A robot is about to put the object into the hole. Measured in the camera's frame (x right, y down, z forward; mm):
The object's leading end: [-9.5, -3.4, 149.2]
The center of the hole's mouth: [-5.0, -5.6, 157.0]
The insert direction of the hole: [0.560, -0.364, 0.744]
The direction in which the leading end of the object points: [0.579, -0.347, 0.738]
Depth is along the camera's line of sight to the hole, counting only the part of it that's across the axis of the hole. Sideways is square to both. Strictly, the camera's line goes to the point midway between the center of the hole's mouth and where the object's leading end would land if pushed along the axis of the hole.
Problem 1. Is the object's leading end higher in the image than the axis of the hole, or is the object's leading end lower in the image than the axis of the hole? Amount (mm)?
higher, 0.7 mm
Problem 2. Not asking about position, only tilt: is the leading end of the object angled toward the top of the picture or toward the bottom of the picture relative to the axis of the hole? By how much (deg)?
down, 1°
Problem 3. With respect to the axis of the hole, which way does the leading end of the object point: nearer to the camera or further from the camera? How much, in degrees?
nearer, 1°
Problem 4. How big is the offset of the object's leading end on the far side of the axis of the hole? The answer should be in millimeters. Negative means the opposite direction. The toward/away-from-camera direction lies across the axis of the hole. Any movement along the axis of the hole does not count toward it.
-1.5
